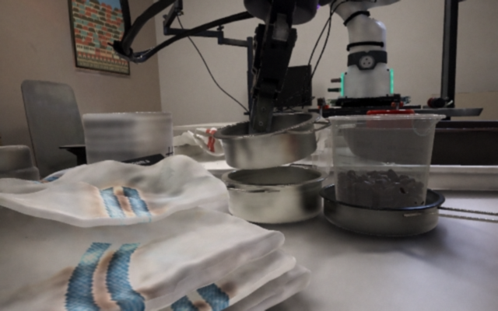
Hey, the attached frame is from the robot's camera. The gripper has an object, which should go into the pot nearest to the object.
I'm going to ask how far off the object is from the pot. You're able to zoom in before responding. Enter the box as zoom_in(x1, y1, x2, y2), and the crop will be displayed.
zoom_in(200, 70, 370, 240)
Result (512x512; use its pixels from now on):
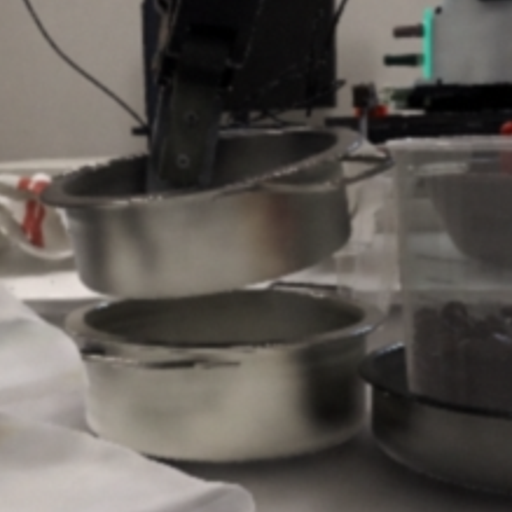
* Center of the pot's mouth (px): [222, 312]
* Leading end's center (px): [214, 256]
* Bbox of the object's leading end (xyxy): [81, 219, 351, 301]
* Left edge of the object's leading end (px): [82, 278]
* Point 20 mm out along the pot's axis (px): [221, 248]
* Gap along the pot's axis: 17 mm
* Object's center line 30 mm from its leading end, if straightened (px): [212, 159]
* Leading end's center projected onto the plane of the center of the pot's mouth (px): [215, 311]
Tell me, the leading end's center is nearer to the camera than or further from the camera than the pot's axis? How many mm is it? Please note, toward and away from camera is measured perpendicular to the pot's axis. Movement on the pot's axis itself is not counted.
Unclear from this view: probably between 2 mm nearer and 15 mm further. I'd look again from closer, or from another side.
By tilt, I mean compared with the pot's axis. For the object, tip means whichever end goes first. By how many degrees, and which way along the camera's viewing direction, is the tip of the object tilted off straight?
7° away from the camera
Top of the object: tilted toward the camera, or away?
Toward
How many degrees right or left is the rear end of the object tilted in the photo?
9° left.
